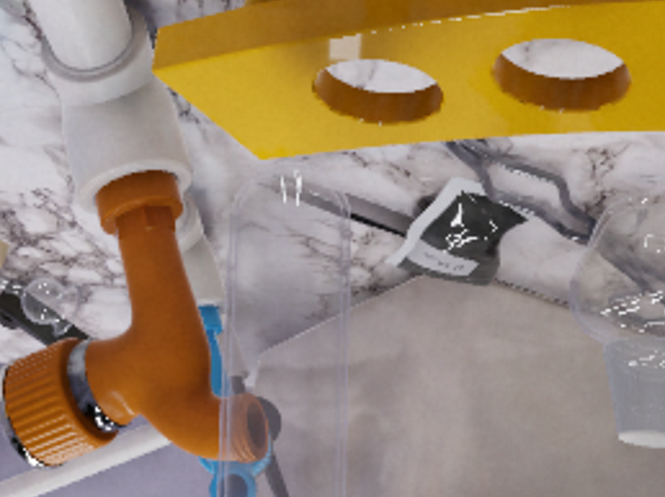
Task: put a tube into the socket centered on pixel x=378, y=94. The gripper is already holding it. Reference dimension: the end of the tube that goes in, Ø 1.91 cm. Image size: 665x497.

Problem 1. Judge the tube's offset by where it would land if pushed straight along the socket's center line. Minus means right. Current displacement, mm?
13 mm
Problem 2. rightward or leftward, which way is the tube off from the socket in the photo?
leftward
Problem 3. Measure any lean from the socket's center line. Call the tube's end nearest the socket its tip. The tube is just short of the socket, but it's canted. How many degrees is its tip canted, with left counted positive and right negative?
+5°
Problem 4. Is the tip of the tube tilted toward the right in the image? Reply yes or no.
no
